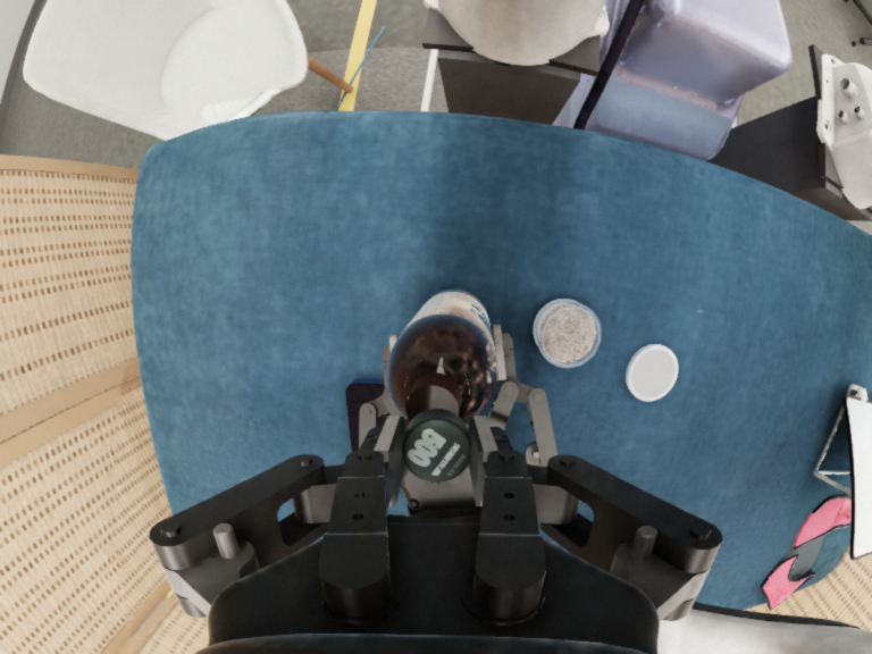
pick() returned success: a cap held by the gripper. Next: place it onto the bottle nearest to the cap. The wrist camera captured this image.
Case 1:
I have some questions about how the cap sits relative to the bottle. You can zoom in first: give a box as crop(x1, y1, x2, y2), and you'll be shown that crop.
crop(360, 370, 490, 500)
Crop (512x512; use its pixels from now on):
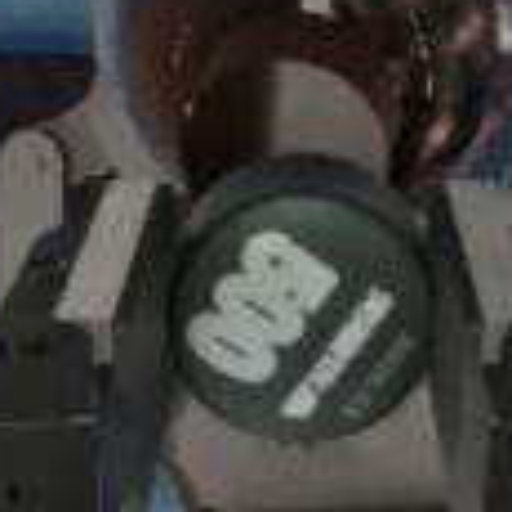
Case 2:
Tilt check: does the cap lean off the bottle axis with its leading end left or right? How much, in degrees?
left, 3°
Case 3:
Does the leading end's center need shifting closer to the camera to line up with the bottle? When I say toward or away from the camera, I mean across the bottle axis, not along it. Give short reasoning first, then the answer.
Leading end at [302, 272], bottle at [282, 158]
Gap along the axis ≈ 9.1 mm
Pushed straight on, it lands at [310, 234]
Its miss has a component of 68.1 px farther from the camera
Scale that way ≈ 7.74 px/mm
Offset = 68.1 / 7.74 = 8.8 mm
Answer: yes
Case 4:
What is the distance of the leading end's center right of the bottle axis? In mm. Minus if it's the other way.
5.0
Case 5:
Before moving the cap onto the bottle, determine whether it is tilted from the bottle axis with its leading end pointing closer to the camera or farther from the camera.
farther
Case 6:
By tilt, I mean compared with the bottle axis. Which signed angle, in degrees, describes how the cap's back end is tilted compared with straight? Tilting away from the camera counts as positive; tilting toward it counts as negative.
-10°
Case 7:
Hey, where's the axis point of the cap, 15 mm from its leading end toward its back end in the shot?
[301, 323]
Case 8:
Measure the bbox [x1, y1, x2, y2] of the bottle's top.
[178, 60, 388, 251]
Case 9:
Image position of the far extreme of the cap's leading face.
[277, 384]
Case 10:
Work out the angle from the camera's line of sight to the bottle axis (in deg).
26°
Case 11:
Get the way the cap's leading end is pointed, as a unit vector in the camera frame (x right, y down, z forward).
[0.01, -0.05, 1.00]
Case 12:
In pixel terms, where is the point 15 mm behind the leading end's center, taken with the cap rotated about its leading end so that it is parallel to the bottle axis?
[288, 343]
